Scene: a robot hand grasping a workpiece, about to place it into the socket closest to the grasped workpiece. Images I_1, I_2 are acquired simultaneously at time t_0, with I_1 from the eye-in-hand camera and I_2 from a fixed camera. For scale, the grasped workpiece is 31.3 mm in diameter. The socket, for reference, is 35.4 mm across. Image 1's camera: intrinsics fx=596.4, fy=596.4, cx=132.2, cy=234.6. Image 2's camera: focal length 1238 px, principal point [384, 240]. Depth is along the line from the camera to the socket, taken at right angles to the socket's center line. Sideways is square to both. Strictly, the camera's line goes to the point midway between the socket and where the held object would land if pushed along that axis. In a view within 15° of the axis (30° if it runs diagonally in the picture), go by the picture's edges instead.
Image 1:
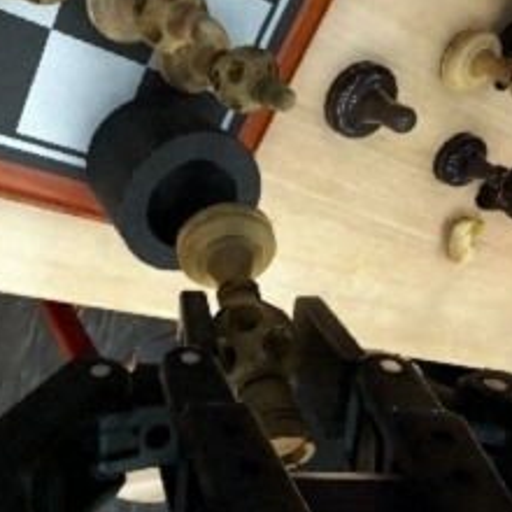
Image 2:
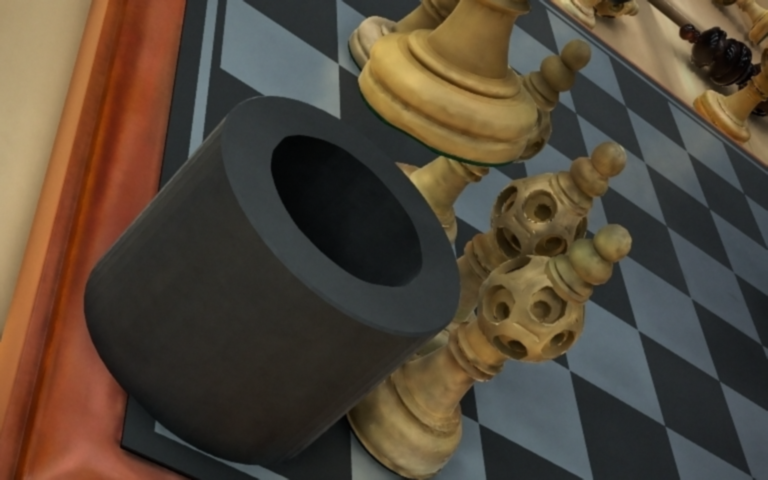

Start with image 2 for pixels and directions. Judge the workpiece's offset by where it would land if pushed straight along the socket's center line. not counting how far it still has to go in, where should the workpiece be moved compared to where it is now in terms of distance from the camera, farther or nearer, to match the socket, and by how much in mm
nearer, 0.7 mm
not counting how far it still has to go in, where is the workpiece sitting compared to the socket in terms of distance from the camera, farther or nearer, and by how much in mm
farther, 0.7 mm
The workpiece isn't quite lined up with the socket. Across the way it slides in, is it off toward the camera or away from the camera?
away
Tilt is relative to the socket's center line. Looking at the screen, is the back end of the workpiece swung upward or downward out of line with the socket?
upward
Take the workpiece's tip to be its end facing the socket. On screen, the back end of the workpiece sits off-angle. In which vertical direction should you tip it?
Down
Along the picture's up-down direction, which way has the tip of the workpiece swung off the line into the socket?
Downward
